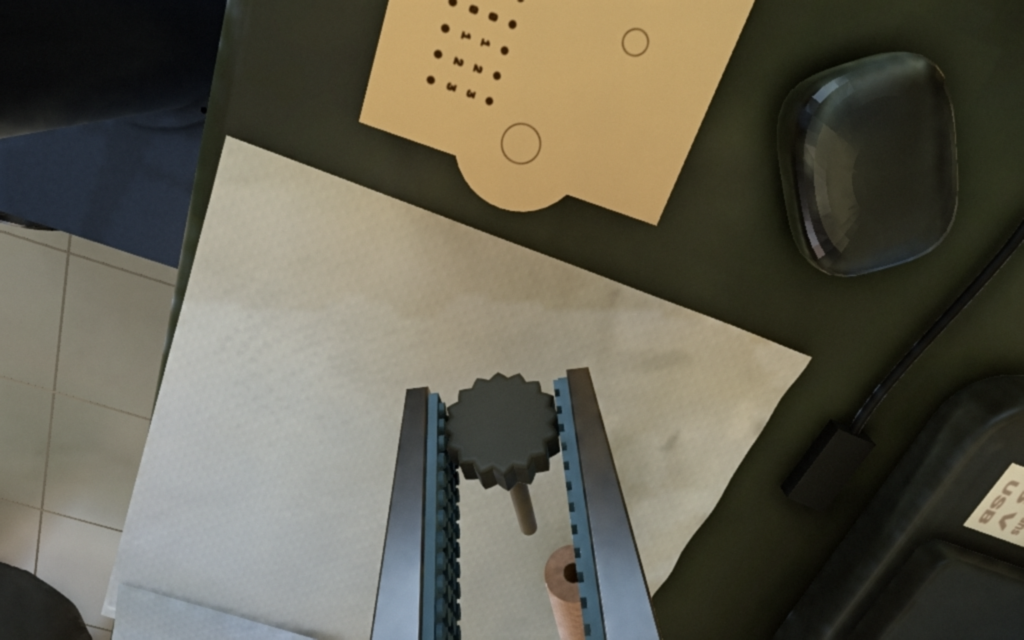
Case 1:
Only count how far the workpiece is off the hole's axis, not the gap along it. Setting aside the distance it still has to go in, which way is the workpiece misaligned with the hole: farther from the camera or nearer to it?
Farther
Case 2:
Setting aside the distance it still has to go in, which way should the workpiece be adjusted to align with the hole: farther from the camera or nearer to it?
Nearer
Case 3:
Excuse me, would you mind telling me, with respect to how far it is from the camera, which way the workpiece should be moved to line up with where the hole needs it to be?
Nearer the camera
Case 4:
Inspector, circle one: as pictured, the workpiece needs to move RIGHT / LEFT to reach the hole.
Right
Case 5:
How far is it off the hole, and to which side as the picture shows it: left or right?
10 mm to the left
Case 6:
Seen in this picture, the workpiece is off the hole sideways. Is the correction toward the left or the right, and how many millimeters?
Toward the right, 10 mm
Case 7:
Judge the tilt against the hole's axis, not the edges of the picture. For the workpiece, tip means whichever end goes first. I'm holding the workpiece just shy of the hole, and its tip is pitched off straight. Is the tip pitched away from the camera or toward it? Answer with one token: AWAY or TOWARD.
AWAY
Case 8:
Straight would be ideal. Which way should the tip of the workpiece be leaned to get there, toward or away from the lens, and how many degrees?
Toward the lens, 3°
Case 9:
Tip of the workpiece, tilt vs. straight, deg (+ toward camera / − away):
-3°
